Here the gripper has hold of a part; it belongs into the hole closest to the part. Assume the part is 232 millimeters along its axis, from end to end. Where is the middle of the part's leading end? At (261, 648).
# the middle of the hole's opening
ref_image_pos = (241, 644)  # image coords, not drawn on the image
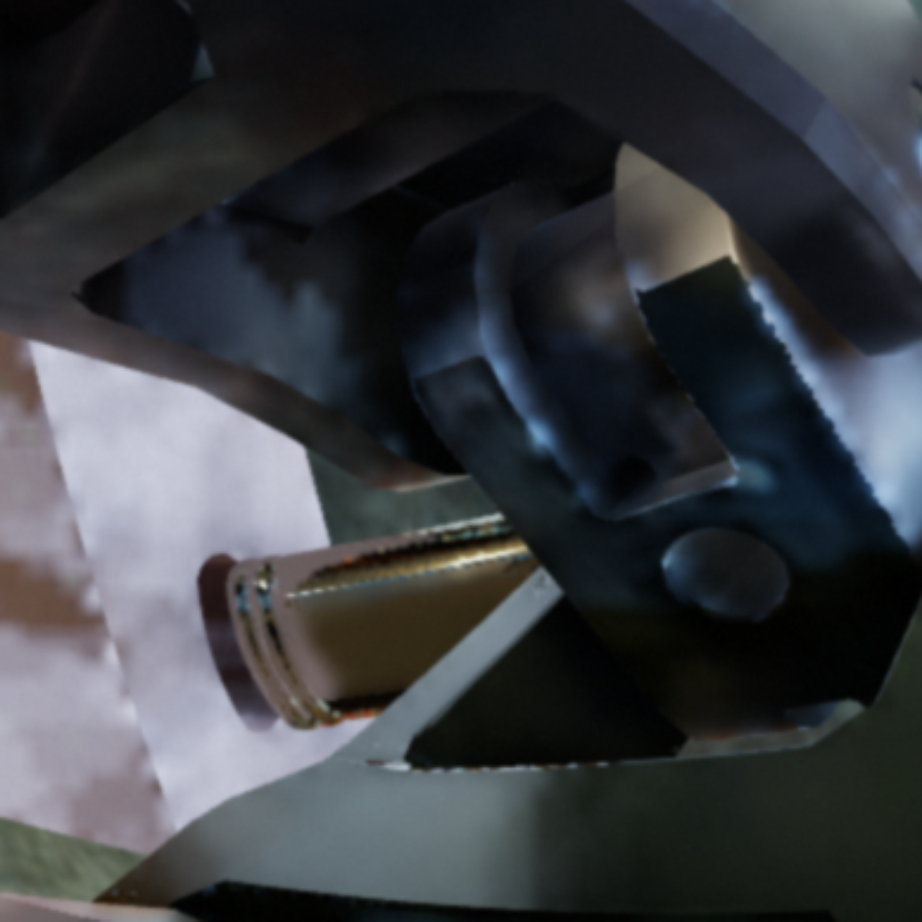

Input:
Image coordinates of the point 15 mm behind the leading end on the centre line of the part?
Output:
(357, 632)
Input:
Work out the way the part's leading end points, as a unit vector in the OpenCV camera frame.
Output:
[-0.78, 0.36, 0.52]
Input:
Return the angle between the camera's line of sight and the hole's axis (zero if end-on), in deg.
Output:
45
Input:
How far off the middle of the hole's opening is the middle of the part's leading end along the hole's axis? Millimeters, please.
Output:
3.4 mm
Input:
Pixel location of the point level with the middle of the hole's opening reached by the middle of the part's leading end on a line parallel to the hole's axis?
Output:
(239, 647)
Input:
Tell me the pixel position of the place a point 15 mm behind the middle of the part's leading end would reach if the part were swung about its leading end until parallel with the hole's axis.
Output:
(363, 649)
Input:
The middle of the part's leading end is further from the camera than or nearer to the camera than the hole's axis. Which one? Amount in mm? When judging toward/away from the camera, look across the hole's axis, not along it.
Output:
0.3 mm nearer
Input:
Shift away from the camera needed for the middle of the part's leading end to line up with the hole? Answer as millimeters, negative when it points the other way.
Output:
0.3
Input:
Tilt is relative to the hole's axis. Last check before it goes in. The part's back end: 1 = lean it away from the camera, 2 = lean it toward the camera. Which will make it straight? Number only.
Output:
1
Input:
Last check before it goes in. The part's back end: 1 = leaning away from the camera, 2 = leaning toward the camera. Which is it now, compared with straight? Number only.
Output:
2
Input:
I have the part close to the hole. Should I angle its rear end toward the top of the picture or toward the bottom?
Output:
Bottom
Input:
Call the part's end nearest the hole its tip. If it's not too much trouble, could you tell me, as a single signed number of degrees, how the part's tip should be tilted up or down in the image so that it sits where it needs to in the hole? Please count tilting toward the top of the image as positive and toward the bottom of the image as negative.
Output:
+7°
